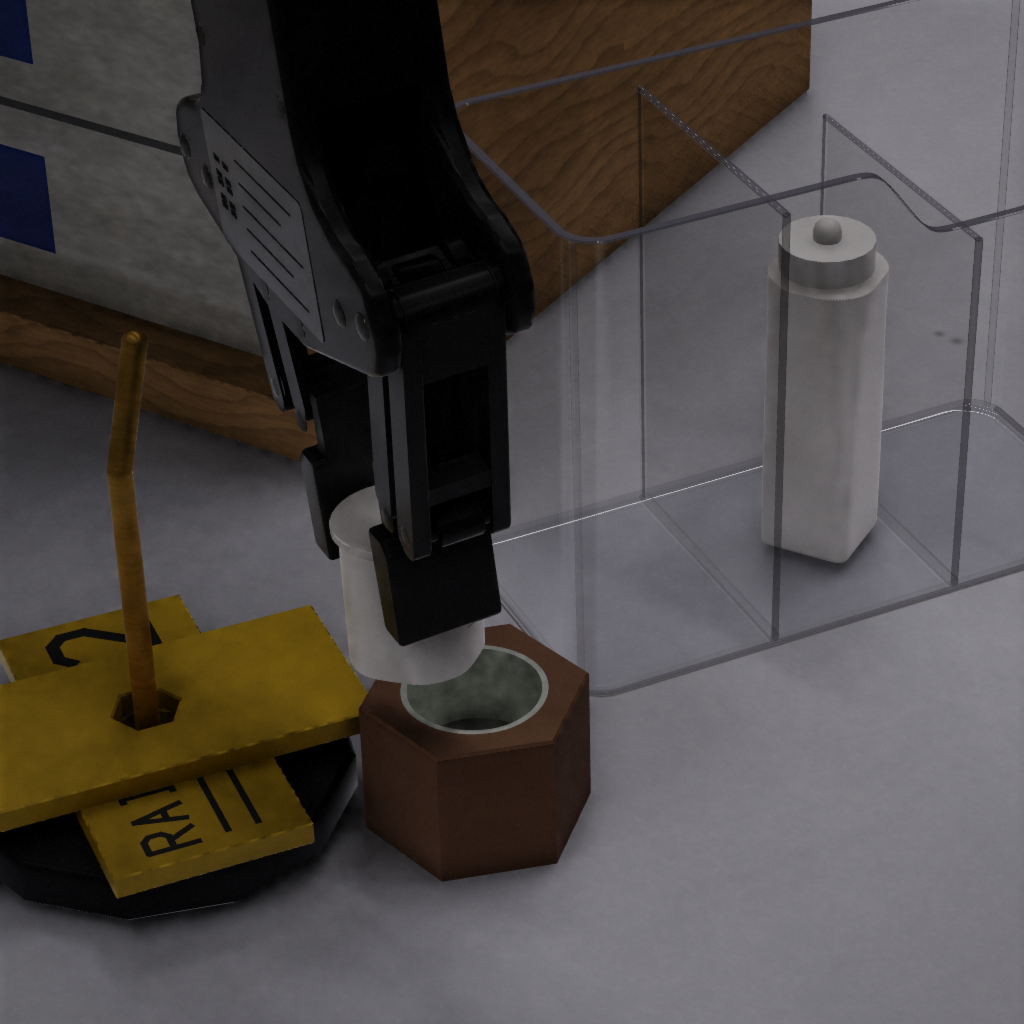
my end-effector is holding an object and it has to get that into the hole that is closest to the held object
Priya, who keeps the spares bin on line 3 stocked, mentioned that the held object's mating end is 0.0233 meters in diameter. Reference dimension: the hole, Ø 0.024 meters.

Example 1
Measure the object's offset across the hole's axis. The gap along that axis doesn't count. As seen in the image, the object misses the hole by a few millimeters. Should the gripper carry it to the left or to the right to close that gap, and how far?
To the right, 9.5 mm
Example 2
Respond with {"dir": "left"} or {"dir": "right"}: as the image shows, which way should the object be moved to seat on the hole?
{"dir": "right"}
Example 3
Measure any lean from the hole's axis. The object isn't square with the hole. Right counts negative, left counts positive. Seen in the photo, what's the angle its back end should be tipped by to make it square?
-2°
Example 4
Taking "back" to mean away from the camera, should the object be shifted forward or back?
back
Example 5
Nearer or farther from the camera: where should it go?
farther
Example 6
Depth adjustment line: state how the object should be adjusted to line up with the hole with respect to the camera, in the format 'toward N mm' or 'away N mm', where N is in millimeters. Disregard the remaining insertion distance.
away 11.1 mm
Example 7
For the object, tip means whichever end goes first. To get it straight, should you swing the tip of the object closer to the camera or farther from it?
farther
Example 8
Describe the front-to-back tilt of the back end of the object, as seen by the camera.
Leaning away from the camera
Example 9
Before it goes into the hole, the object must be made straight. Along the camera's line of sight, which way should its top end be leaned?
Toward the camera
